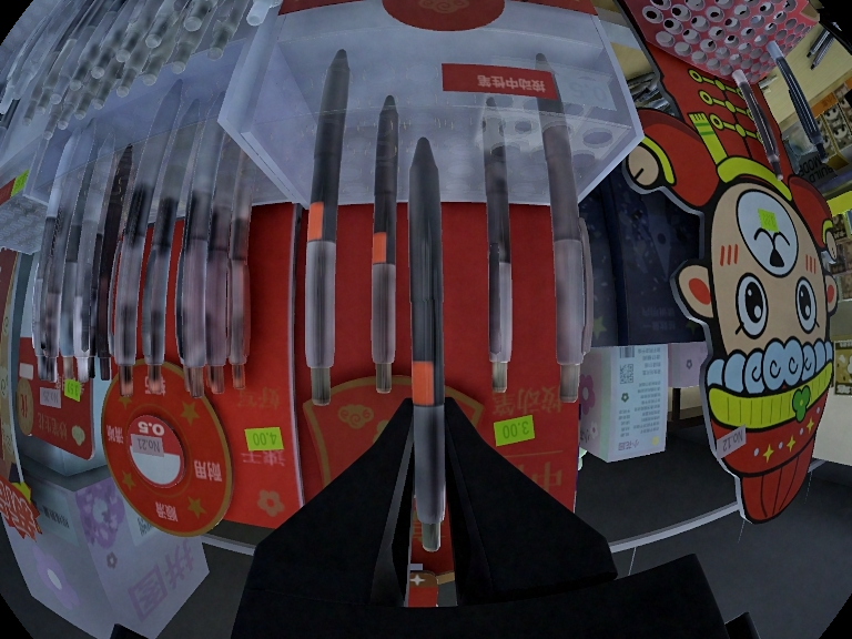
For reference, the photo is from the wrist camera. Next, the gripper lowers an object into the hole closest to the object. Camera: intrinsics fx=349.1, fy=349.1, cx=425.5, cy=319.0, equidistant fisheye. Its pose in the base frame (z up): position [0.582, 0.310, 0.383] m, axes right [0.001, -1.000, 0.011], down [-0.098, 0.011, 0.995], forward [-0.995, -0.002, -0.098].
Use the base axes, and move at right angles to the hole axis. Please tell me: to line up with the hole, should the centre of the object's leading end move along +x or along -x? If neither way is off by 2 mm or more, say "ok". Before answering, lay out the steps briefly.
Move right ≈ -0.3 mm, along [0.00, -1.00, 0.00]
Move farther from the camera ≈ 1.0 mm, along [-1.00, 0.00, 0.00]
x: -0.3 × 0.0 + 1.0 × -1.0 = -1.0 mm
Answer: ok
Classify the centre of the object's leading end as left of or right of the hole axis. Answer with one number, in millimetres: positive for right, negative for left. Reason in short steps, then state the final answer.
Leading end at x=423, y=138, hole at x=422, y=126
Gap along the axis ≈ 6.4 mm
Pushed straight in, it lands at x=422, y=124
Its miss has a component of 0.9 px right
Scale that way ≈ 2.77 px/mm
Offset = 0.9 / 2.77 = 0.3 mm
Answer: 0.3
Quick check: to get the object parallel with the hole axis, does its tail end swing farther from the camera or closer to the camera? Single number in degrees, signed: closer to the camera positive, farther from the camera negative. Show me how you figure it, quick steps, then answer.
Leading end at x=423, y=138
50 mm back along its center line: x=425, y=275
If it were straight, that would be at x=424, y=274
The difference has a component of 1.7 px farther from the camera
At about 0.72 px/mm, that's 1.7 / 0.72 = 2.4 mm
Its tail end leans asin(2.4 / 50) = 3° that way, so its leading end points closer to the camera
Answer: 3
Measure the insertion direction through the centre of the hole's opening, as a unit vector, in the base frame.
[0.00, 0.00, -1.00]
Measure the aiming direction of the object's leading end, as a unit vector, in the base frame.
[0.05, 0.01, -1.00]
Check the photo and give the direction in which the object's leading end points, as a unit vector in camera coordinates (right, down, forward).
[-0.02, -1.00, 0.05]
